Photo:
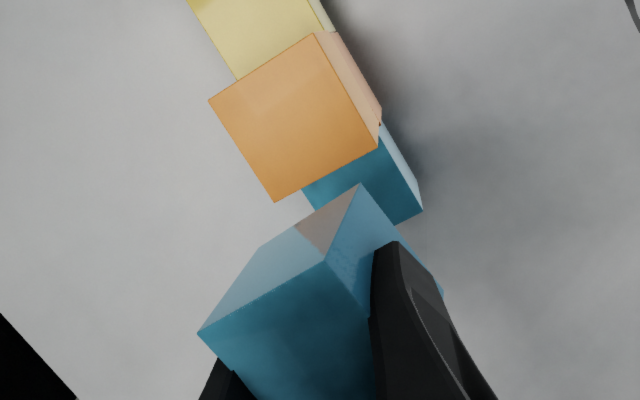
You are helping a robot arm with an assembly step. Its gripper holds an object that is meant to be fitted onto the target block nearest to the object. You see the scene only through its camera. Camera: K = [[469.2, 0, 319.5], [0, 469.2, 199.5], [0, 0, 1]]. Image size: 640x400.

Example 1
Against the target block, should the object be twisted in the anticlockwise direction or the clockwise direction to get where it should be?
clockwise
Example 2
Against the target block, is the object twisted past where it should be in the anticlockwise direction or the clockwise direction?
anticlockwise
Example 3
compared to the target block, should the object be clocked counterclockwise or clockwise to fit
clockwise
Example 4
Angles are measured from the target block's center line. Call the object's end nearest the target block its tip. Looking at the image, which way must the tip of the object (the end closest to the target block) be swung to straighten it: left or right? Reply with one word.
left
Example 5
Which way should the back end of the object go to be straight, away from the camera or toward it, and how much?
Toward the camera, 5 degrees.
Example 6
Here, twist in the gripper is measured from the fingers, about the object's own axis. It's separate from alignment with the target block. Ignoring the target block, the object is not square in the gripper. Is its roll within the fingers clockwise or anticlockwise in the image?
Anticlockwise
